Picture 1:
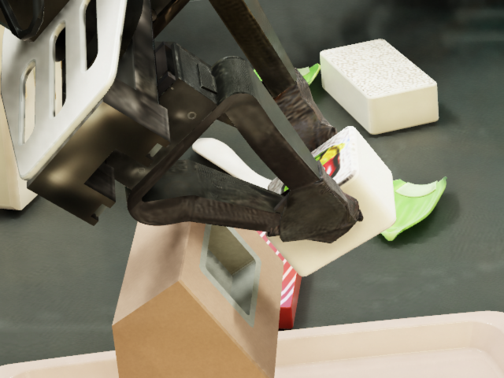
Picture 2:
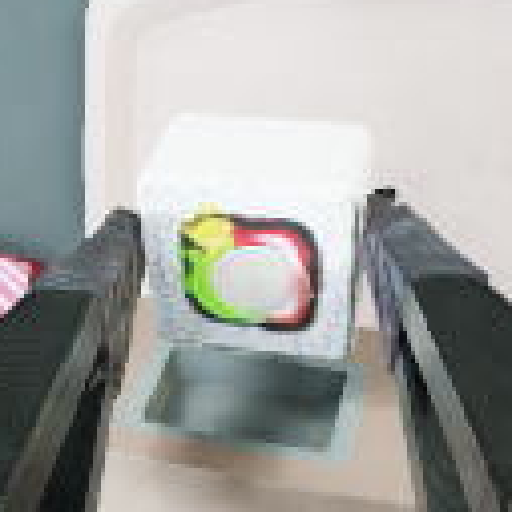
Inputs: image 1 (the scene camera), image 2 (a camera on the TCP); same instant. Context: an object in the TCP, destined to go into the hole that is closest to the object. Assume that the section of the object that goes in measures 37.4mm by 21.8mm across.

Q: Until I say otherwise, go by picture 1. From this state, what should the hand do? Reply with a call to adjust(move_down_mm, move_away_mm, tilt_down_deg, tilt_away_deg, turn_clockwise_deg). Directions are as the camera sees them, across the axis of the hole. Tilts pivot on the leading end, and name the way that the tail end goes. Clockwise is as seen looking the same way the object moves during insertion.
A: adjust(-0.8, 3.8, -1, 0, 2)
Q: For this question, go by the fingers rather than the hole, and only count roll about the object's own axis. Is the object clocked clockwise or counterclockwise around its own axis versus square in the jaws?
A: Clockwise
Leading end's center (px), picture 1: (283, 231)
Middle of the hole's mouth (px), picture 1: (231, 263)
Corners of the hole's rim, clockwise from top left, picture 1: (213, 212), (256, 260), (249, 317), (204, 267)
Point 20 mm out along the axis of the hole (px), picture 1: (277, 232)
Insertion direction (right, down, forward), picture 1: [-0.78, 0.54, 0.32]
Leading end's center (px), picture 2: (261, 318)
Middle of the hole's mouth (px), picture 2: (246, 395)
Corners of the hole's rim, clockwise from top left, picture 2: (174, 343), (347, 370), (327, 453), (139, 420)
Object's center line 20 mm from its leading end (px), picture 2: (261, 234)
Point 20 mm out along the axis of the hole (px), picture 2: (244, 326)
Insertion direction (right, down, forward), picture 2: [0.08, 0.81, 0.59]
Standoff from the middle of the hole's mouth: 23.2 mm
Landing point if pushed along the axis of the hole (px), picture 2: (263, 400)
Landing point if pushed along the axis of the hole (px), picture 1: (229, 267)
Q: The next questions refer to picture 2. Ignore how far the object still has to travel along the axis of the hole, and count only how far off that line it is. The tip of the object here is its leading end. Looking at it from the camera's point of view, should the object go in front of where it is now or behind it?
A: behind
